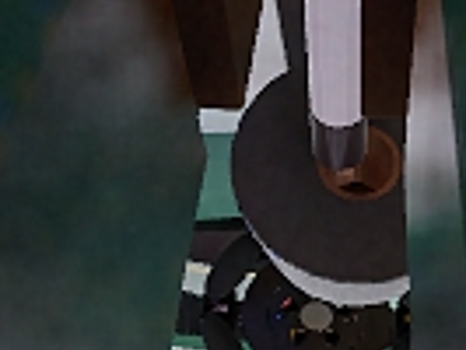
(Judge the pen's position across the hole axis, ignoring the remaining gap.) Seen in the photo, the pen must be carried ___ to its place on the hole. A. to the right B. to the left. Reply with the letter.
A
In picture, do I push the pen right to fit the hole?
Yes
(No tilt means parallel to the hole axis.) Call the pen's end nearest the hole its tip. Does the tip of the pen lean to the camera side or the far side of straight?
It leans to the camera side, by 21°.
